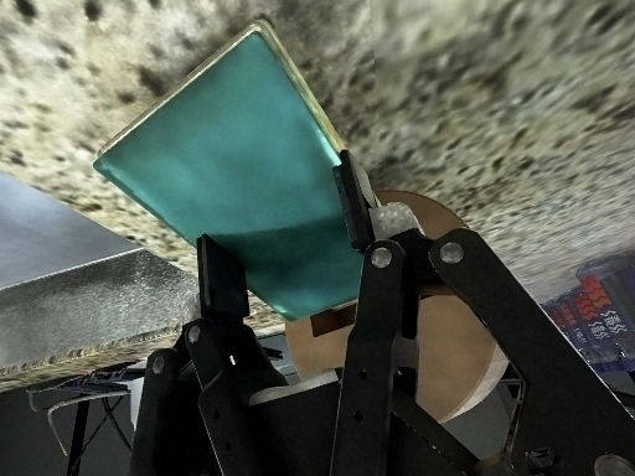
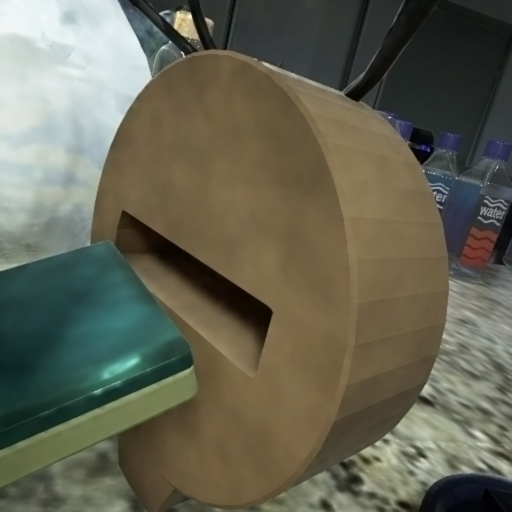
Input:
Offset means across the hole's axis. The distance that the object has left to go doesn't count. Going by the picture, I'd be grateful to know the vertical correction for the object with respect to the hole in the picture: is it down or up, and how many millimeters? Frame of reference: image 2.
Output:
Up, 5.6 mm
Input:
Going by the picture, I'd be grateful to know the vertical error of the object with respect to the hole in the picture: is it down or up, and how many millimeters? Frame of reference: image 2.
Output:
Down, 5.6 mm
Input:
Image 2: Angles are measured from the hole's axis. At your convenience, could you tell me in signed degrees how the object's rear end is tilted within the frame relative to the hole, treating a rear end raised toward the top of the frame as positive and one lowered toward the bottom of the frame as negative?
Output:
-15°
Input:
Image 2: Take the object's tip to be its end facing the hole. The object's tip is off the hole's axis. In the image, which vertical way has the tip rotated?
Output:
Up
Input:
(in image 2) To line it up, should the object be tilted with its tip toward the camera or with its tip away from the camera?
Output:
Tilt it 18° with its tip away from the camera.
